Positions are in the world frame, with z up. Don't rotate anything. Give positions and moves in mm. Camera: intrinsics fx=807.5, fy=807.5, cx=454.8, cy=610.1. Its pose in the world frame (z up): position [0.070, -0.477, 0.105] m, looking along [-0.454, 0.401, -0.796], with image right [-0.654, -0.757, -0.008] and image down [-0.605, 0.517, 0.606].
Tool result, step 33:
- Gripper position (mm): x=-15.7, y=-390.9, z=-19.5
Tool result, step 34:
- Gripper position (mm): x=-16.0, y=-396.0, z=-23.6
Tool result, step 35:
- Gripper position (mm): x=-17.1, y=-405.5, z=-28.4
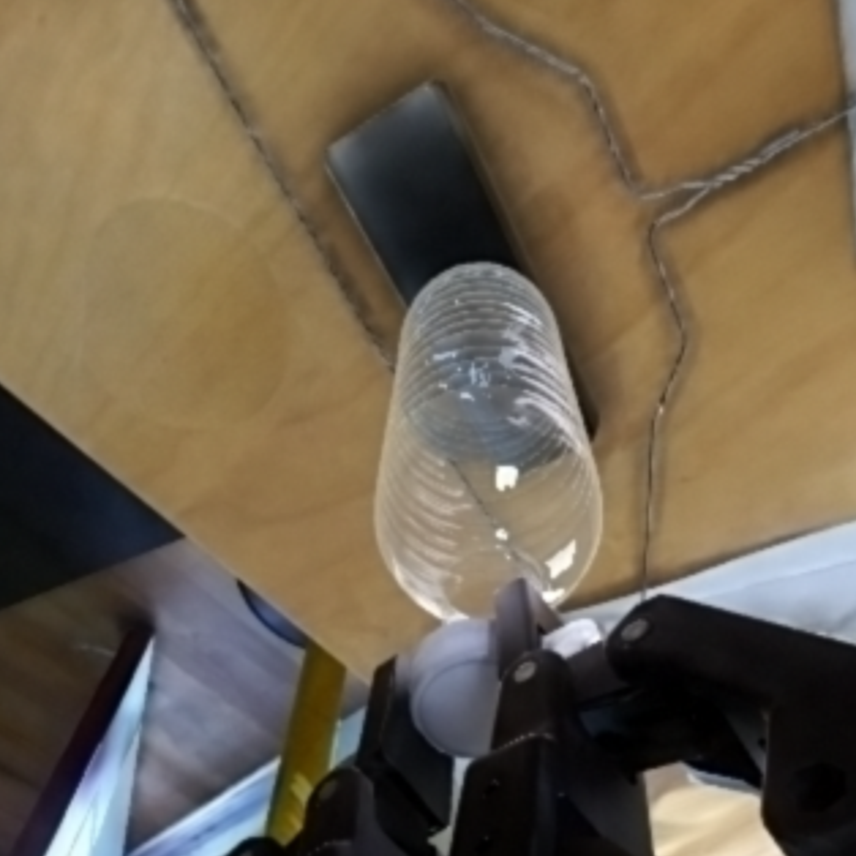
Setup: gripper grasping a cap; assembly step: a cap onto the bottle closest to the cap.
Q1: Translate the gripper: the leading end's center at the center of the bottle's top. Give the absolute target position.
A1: x=-20.3, y=-408.4, z=-56.7
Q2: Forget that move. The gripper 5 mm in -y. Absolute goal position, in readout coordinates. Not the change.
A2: x=-17.1, y=-410.5, z=-28.4
